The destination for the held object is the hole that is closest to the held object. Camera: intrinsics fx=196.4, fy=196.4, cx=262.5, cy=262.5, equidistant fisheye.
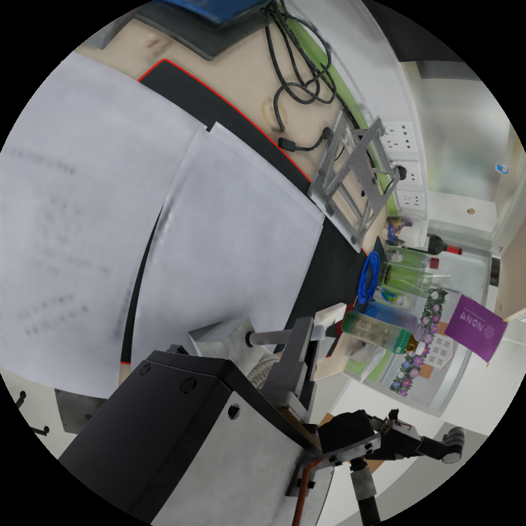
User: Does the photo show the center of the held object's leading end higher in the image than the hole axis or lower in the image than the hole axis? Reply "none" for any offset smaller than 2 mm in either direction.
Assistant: none
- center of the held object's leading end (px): (252, 339)
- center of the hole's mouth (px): (250, 339)
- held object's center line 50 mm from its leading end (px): (303, 334)
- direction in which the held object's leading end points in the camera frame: [-0.84, 0.26, 0.47]
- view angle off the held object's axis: 55°
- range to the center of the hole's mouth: 19.3 cm
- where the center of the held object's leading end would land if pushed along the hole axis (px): (247, 339)
